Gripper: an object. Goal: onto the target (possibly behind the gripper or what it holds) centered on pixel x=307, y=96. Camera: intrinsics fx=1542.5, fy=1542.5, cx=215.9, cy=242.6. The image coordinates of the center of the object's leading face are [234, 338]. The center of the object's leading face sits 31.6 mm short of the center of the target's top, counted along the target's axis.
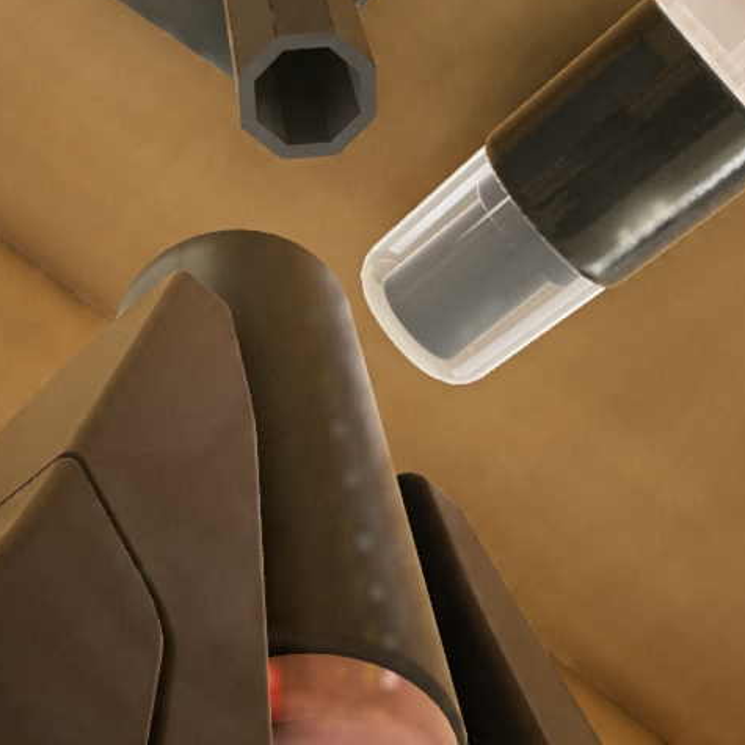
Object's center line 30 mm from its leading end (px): [271, 604]
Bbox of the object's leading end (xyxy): [114, 229, 353, 439]
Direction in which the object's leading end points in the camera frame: [-0.06, -0.42, 0.91]
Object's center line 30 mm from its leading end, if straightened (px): [266, 649]
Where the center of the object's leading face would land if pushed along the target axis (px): [213, 136]

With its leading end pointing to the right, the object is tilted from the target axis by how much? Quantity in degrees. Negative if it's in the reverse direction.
-1.5

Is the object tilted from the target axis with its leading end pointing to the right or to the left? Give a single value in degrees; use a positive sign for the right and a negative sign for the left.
-1.5

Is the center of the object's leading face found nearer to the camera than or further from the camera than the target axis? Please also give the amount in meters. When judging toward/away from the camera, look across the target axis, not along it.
Further, 0.0023 m

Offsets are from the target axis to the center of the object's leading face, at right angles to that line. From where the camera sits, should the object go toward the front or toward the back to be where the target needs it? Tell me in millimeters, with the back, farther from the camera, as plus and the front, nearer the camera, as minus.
-2.3 mm

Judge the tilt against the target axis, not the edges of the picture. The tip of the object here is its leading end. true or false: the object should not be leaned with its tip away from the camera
true

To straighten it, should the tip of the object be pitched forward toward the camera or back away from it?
The tip should be pitched forward toward the camera.
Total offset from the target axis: 0.0091 m
